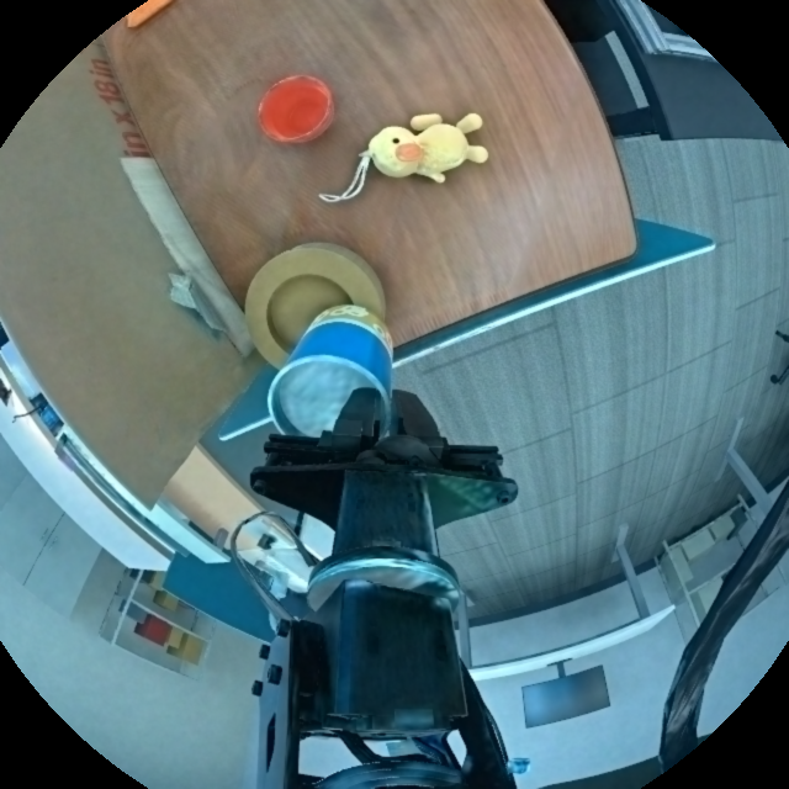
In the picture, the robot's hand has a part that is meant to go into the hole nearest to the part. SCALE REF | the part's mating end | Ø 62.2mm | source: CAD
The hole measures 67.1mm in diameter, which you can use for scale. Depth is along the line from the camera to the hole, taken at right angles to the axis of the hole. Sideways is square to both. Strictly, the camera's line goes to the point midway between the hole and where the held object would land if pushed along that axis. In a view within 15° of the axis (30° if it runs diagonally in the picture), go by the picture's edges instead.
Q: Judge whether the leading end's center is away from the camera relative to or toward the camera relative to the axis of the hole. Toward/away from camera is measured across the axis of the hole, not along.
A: Away
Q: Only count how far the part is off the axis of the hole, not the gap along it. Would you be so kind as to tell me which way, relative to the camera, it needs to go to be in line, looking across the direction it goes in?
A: Toward the camera
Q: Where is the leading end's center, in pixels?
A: (349, 346)
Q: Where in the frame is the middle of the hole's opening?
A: (310, 320)
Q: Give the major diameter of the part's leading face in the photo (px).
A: 87 px
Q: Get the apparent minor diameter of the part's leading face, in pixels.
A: 78 px
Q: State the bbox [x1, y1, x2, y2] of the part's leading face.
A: [306, 304, 392, 383]
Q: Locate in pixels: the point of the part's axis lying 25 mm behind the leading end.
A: (343, 363)
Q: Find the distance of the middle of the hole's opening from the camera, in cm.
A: 23.0 cm
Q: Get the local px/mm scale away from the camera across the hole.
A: 1.3
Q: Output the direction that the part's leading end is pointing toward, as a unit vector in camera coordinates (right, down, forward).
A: [0.02, -0.56, 0.83]
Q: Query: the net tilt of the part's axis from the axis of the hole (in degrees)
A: 0.5°
